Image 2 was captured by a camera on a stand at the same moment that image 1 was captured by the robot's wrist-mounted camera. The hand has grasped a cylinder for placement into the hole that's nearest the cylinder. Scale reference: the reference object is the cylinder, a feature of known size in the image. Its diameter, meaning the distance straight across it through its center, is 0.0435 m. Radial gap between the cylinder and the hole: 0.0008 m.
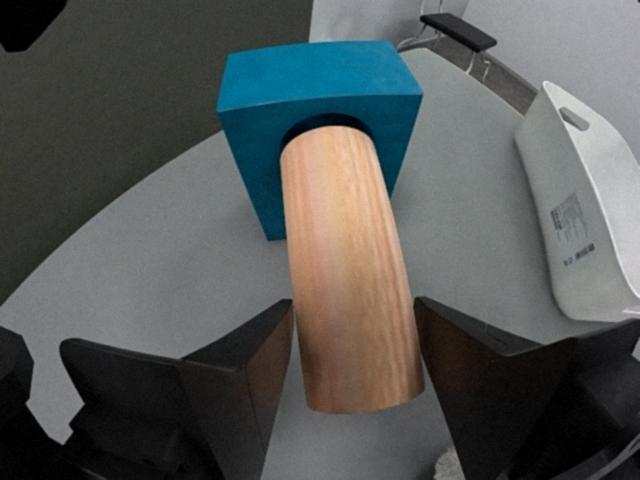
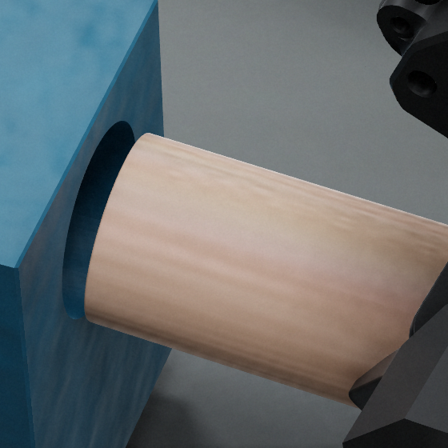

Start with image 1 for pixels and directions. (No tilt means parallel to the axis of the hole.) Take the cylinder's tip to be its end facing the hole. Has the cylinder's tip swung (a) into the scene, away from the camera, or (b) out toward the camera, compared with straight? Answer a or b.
b
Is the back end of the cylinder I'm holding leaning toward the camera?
No.
